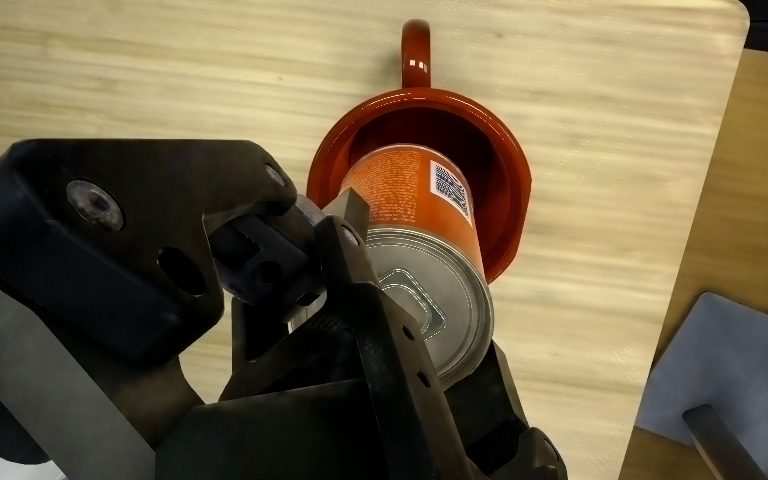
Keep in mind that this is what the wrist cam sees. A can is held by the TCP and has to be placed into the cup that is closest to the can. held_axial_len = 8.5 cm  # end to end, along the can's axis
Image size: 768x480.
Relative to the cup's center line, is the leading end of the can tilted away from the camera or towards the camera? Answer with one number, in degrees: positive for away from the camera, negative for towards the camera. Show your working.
Leading end at (404, 209)
50 mm back along its center line: (398, 264)
If it were straight, that would be at (398, 254)
The difference has a component of 10.1 px away from the camera
At about 2.95 px/mm, that's 10.1 / 2.95 = 3.4 mm
Its rear end leans asin(3.4 / 50) = 4° that way, so its leading end points towards the camera
Answer: -4
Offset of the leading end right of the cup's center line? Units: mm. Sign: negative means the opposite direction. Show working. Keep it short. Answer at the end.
Leading end at (404, 209), cup at (418, 205)
Gap along the axis ≈ 6.3 mm
Pushed straight in, it lands at (405, 205)
Its miss has a component of 12.7 px left
Scale that way ≈ 2.47 px/mm
Offset = 12.7 / 2.47 = 5.1 mm
Answer: -5.1
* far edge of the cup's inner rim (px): (407, 299)
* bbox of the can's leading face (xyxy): [337, 142, 473, 270]
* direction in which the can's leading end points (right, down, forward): [0.07, -0.39, 0.92]
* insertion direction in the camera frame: [0.07, -0.33, 0.94]
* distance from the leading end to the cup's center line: 5.1 mm
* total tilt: 4°
